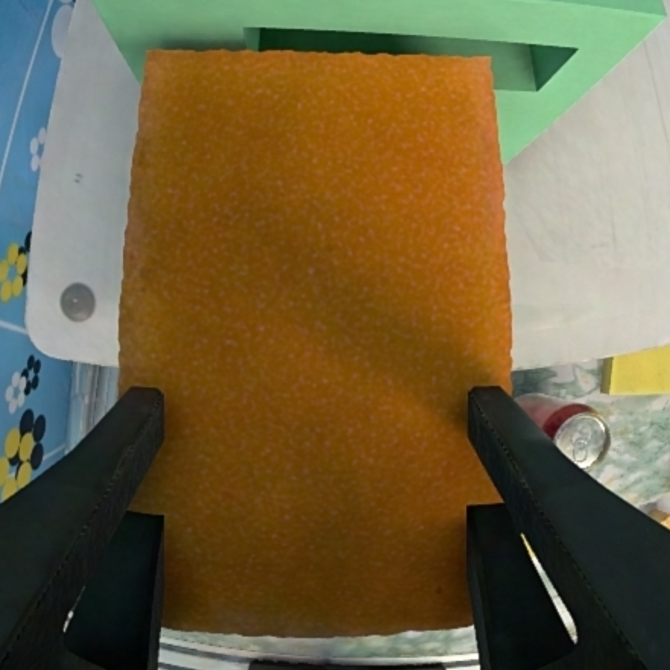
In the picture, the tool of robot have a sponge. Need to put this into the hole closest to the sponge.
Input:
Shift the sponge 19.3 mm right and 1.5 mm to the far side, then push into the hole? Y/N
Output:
No. Swing the sponge's back end 4 degrees to the near side, pivoting on its leading end. Then make that move, and guide it straight in.
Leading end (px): (317, 71)
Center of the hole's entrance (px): (410, 62)
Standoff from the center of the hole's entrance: 2.6 mm
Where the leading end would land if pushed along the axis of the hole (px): (318, 60)
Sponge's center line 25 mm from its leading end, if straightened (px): (314, 189)
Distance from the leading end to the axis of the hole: 19.3 mm
